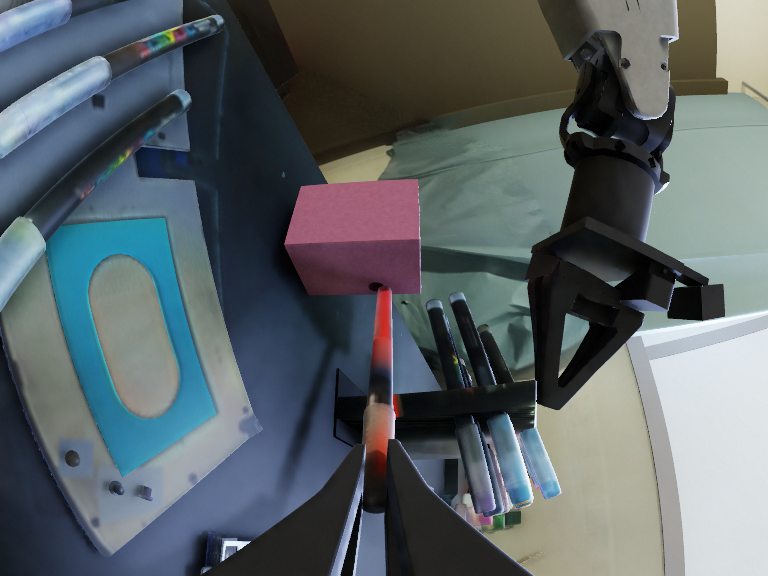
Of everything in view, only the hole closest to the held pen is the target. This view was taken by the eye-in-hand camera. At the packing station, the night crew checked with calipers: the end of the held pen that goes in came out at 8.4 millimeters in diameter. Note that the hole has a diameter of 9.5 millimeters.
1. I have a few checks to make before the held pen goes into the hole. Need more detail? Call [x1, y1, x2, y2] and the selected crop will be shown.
[340, 260, 440, 360]
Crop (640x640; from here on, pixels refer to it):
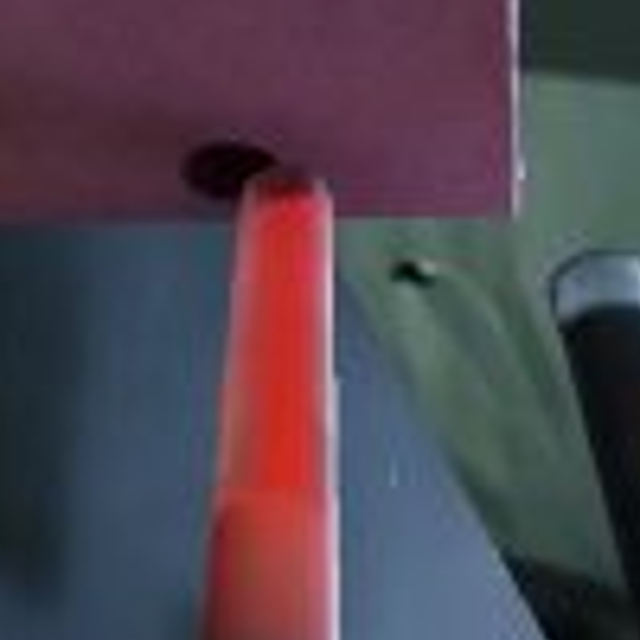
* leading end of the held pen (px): (286, 192)
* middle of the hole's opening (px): (232, 172)
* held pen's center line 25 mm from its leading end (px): (279, 350)
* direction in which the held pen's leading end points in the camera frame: [0.02, -0.49, 0.87]
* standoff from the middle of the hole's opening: 1.5 mm
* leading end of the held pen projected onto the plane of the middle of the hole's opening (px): (286, 178)
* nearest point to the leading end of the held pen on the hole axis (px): (231, 187)
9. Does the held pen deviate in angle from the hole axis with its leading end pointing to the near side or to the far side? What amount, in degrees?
far side, 27°
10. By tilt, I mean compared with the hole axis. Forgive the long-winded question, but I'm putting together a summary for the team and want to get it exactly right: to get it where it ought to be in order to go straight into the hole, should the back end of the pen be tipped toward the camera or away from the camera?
Away
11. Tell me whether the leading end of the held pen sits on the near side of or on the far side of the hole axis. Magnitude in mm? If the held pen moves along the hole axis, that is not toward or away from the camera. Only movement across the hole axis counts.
far side, 0.3 mm
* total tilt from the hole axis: 27°
